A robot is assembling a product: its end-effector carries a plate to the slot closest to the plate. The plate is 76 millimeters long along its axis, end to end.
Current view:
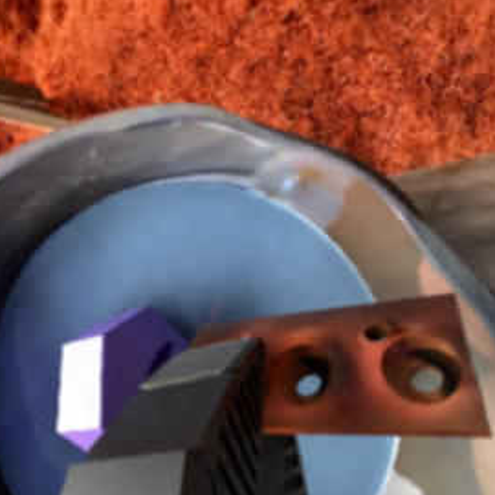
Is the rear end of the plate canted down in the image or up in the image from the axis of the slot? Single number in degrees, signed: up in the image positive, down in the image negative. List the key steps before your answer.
Leading end at (187, 367)
50 mm back along its center line: (352, 357)
If it were straight, that would be at (345, 340)
The difference has a component of 18.0 px down in the image
At about 4.3 px/mm, that's 18.0 / 4.3 = 4.2 mm
Its rear end leans asin(4.2 / 50) = 5° that way, so its leading end points up in the image
Answer: -5
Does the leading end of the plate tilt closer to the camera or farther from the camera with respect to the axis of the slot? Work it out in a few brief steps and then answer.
If it were straight, the plate would be seen about 52° from end-on
It's seen about 56° from end-on
Its rear end leans 56 - 52 = 4° farther from the camera, so its leading end points closer to the camera
Answer: Closer
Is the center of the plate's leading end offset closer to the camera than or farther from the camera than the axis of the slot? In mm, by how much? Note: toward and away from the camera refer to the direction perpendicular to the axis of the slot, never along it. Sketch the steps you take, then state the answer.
Leading end at (187, 367), slot at (153, 378)
Gap along the axis ≈ 31.3 mm
Pushed straight in, it lands at (117, 379)
Its miss has a component of 36.0 px closer to the camera
Scale that way ≈ 1.96 px/mm
Offset = 36.0 / 1.96 = 18.4 mm
Answer: Closer, 18.4 mm
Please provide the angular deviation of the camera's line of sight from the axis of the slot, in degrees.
48°
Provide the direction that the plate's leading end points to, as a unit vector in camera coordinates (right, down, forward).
[-0.85, 0.23, 0.47]
